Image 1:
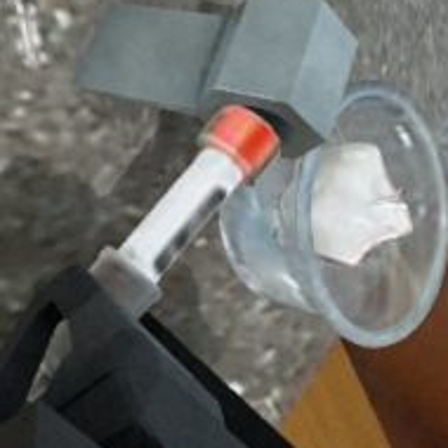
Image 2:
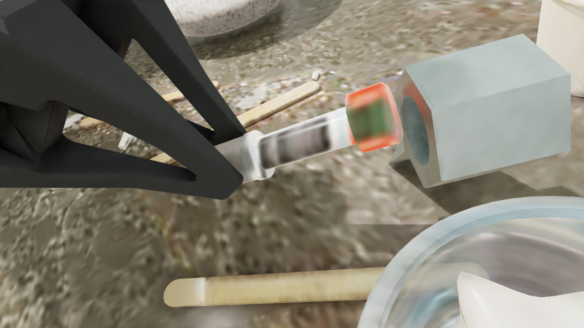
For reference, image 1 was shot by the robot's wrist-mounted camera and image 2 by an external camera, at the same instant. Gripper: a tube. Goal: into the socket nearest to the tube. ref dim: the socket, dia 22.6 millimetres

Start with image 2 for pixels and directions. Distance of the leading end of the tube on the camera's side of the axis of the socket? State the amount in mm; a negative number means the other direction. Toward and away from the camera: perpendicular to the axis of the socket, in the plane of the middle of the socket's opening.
-0.8

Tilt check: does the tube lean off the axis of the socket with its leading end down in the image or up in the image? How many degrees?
up, 3 degrees

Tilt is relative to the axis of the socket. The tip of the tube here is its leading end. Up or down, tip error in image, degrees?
Up 3°

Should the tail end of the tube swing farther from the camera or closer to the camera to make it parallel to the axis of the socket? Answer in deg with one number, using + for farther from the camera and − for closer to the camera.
-19

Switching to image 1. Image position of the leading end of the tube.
(253, 127)

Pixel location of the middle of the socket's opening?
(257, 126)

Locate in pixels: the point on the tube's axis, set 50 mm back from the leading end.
(135, 268)

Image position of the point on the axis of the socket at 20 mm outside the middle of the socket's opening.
(235, 188)

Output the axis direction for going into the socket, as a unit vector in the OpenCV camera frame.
[0.35, -0.87, 0.34]

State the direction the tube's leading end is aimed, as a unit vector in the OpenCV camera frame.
[0.64, -0.73, 0.23]

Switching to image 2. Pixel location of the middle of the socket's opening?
(414, 131)

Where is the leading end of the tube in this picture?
(395, 111)

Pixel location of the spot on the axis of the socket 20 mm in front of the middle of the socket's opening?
(351, 147)

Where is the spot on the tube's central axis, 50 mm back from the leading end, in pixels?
(262, 153)

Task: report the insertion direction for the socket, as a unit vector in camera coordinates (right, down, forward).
[0.96, -0.25, -0.10]

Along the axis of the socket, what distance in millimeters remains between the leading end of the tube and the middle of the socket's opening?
4.1 mm

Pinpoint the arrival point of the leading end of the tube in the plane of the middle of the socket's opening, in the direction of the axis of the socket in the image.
(408, 107)

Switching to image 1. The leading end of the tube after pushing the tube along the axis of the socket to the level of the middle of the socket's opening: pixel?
(258, 114)

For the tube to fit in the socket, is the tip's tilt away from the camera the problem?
No

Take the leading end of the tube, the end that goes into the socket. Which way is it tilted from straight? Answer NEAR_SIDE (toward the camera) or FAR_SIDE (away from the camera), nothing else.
NEAR_SIDE

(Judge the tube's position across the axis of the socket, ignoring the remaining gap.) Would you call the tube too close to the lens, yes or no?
Yes

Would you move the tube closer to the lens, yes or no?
No
